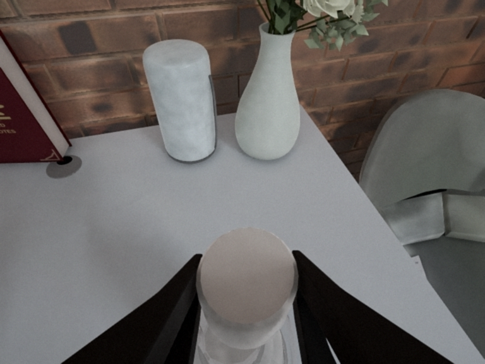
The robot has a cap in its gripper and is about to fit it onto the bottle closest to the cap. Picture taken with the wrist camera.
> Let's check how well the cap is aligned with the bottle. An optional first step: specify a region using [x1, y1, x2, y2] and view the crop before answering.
[140, 184, 320, 364]
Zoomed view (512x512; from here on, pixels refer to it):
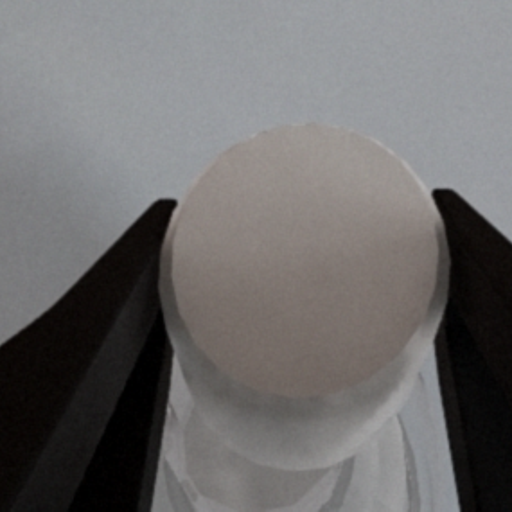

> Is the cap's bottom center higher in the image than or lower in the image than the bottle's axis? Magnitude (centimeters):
Higher, 0.66 cm

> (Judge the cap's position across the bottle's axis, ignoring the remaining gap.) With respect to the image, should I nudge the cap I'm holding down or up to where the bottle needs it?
down

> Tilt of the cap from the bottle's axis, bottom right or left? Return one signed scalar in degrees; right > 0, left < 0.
1

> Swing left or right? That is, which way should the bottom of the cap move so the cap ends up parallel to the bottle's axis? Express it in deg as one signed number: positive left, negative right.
1

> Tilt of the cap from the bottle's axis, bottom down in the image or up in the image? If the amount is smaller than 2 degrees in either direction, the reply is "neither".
neither
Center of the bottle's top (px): (257, 408)
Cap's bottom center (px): (302, 325)
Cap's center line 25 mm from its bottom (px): (304, 261)
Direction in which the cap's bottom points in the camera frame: [0.00, 0.65, 0.76]
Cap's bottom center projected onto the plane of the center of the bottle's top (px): (298, 366)
